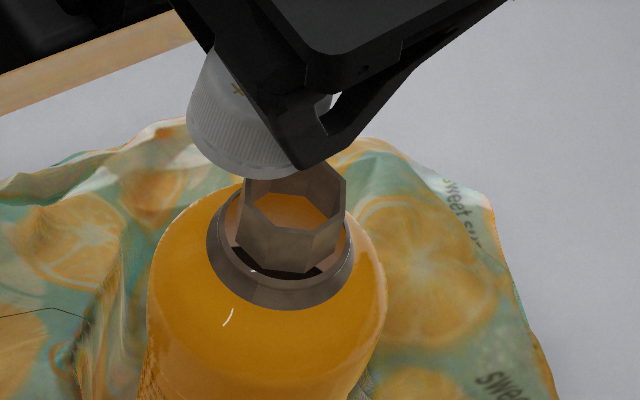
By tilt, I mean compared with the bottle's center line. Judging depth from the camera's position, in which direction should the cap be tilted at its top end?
Toward the camera's position
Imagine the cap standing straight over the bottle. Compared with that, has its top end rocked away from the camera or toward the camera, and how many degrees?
Away from the camera, 6 degrees.
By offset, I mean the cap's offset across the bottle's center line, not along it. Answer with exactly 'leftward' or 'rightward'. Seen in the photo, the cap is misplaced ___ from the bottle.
leftward
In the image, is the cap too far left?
Yes
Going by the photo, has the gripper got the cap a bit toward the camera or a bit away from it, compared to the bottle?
A bit away from the camera, 3 mm.
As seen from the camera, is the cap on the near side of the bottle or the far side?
far
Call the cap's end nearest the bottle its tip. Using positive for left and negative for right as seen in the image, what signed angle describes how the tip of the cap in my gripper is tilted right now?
4°
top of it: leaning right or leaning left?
right
